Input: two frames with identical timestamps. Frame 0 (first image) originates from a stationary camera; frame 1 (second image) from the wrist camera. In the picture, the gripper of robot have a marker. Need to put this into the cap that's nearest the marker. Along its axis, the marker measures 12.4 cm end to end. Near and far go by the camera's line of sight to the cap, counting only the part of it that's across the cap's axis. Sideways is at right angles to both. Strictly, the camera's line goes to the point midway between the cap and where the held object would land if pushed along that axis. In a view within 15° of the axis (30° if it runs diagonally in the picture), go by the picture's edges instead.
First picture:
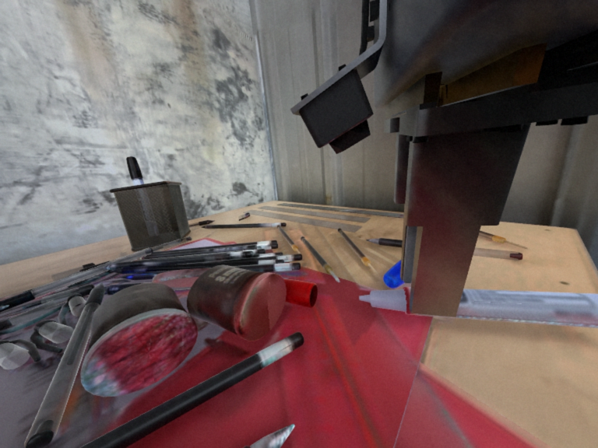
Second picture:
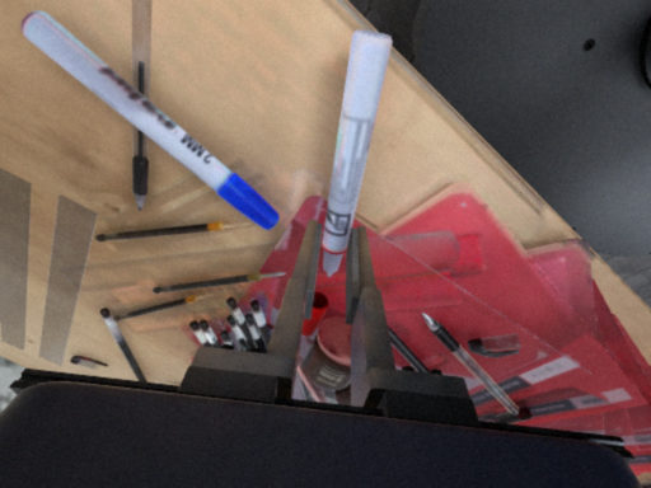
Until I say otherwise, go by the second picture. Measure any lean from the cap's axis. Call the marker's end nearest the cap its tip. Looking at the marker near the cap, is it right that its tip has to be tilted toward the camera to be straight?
Yes
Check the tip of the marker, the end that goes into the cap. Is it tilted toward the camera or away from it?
Away from it
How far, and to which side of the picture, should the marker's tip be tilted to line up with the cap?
8° to the left
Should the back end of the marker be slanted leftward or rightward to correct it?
It should be slanted rightward.
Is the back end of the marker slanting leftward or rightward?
It slants leftward.
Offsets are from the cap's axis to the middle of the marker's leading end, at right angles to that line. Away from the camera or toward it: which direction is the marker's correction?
Away from the camera.
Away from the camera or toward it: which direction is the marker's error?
Toward the camera.
